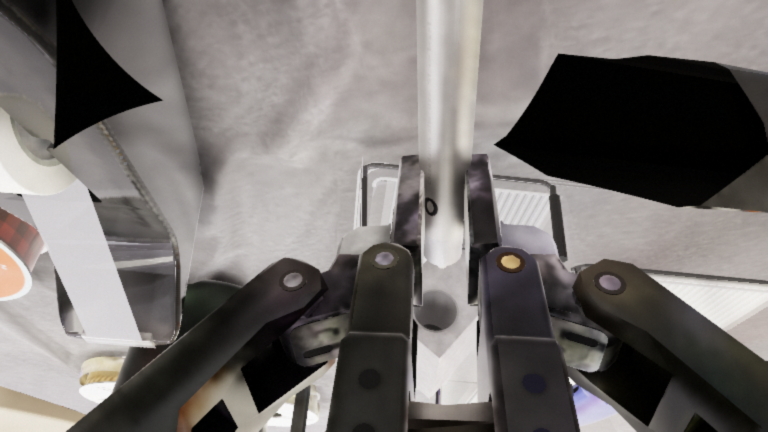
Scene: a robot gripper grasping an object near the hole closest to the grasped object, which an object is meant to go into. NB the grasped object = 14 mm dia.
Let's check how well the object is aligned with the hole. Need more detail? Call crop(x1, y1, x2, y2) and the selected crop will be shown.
crop(290, 130, 530, 370)
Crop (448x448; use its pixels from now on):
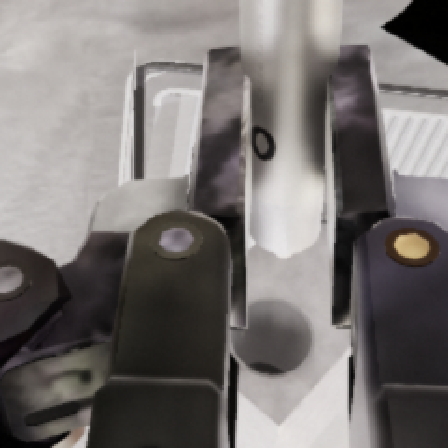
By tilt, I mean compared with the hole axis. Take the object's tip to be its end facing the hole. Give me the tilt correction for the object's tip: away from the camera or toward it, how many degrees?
Away from the camera, 6°
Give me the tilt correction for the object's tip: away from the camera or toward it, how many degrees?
Away from the camera, 6°
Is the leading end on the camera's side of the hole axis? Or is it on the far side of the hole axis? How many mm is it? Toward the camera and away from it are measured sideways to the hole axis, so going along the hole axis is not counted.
Camera's side, 0.6 mm
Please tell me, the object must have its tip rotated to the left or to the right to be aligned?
To the left.
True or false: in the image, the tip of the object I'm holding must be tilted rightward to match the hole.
False
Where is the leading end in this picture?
(283, 254)
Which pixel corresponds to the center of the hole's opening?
(271, 336)
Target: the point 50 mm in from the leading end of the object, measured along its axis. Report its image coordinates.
(290, 37)
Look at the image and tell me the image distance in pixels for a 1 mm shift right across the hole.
4.9
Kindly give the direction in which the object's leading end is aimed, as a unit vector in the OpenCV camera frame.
[0.07, 0.68, 0.73]
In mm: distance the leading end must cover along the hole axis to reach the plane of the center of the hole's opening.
35.2 mm
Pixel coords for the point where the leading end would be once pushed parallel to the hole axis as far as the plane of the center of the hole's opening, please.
(268, 339)
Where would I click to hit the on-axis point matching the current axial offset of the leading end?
(286, 251)
